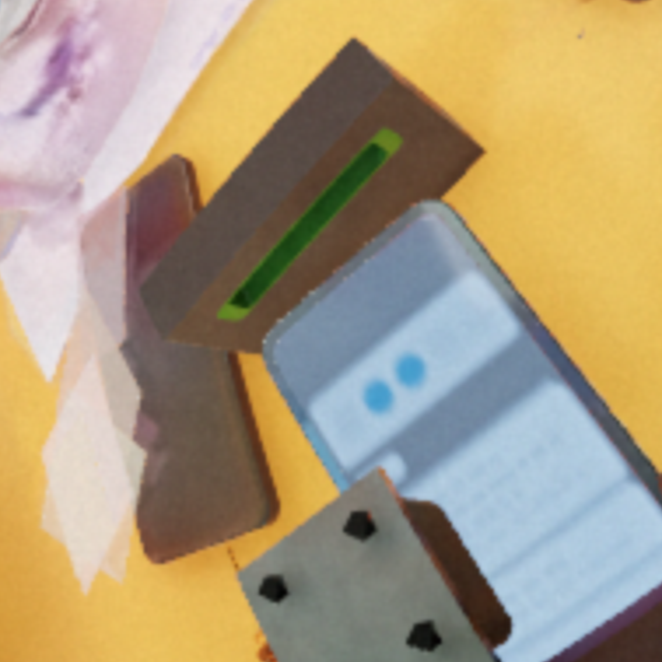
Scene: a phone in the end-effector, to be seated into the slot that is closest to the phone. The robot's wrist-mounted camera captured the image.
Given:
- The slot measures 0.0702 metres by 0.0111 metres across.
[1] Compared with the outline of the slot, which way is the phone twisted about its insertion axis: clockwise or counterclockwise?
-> It's twisted clockwise.
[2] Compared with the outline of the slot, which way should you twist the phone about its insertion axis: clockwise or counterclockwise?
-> Twist it counterclockwise.
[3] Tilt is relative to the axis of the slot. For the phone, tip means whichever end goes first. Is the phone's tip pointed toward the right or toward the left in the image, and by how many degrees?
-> Toward the right, 2°
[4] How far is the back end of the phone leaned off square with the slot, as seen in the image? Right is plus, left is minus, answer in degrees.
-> -2°
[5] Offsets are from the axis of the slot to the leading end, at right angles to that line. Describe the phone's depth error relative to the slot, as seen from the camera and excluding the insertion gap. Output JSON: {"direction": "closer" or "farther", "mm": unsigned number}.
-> {"direction": "closer", "mm": 16}
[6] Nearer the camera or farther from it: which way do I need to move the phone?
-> Farther from it.
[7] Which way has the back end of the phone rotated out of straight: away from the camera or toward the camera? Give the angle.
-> Away from the camera, 2°
